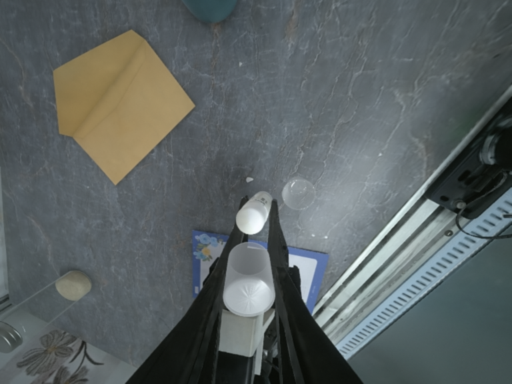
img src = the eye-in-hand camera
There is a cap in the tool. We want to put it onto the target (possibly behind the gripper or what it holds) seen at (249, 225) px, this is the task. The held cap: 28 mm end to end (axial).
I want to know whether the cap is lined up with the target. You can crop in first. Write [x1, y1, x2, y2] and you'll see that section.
[190, 210, 320, 340]
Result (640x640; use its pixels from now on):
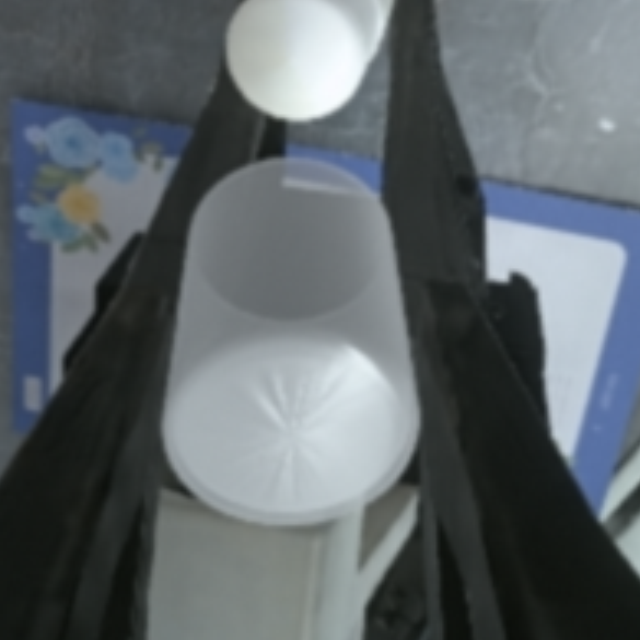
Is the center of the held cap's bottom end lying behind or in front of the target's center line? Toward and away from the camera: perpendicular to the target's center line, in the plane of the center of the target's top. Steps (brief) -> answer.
Leading end at (290, 243), target at (292, 76)
Gap along the axis ≈ 33.1 mm
Pushed straight on, it lands at (330, 107)
Its miss has a component of 17.0 px away from the viewer
Scale that way ≈ 5.45 px/mm
Offset = 17.0 / 5.45 = 3.1 mm
Final answer: Behind
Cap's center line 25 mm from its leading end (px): (291, 412)
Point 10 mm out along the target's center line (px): (279, 108)
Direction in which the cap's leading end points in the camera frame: [-0.04, -0.32, 0.95]
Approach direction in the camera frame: [0.16, -0.31, 0.94]
